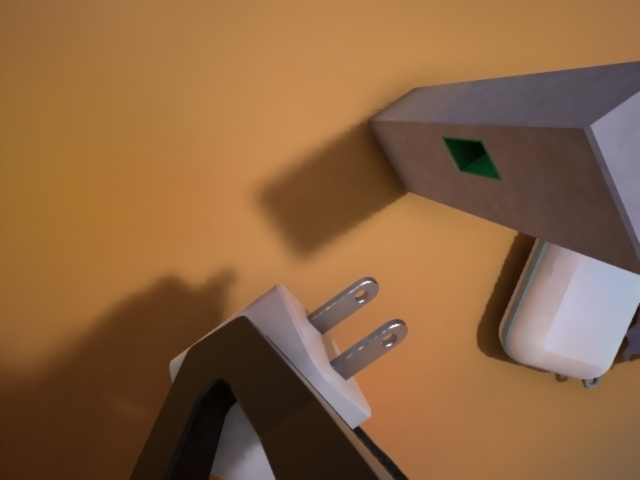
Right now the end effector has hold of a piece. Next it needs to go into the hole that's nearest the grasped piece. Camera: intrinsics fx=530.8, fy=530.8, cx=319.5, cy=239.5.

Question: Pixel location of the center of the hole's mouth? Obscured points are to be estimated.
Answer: (470, 157)
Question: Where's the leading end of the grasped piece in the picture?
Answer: (390, 302)
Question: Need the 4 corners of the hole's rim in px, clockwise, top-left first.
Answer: (444, 138), (481, 142), (499, 178), (460, 170)
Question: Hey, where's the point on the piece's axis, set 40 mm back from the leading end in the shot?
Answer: (231, 413)
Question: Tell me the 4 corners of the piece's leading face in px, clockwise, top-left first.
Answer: (370, 273), (379, 285), (412, 333), (403, 320)
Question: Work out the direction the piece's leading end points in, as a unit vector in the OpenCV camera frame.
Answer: [0.81, -0.58, -0.06]
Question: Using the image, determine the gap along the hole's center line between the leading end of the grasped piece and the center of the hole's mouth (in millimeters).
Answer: 33.6 mm
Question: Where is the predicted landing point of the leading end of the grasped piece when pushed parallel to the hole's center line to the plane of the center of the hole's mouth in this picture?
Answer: (523, 209)
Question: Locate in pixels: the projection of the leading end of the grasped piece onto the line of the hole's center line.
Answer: (345, 243)
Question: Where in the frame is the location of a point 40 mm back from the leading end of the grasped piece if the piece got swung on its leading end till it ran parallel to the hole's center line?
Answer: (225, 418)
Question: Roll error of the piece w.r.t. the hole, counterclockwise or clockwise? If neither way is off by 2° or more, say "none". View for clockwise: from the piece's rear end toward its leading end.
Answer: Clockwise
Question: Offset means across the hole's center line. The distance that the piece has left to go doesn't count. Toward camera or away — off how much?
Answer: 6.7 mm toward the camera.
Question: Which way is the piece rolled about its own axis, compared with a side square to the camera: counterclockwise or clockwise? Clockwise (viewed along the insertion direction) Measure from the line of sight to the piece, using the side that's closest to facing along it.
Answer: Counterclockwise
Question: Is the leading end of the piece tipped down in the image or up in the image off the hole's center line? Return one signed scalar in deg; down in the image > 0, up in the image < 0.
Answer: 0
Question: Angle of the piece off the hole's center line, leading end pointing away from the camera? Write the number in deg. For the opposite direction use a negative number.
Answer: -7
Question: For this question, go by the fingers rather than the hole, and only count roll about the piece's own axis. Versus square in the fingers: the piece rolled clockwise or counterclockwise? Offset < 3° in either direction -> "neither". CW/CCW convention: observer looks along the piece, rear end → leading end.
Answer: Clockwise
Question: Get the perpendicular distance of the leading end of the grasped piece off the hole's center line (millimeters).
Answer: 16.9 mm
